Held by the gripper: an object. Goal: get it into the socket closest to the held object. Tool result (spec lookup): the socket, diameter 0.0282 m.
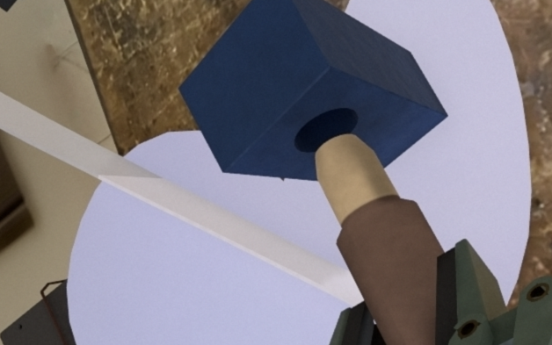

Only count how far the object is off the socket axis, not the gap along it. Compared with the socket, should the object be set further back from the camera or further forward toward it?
Further back
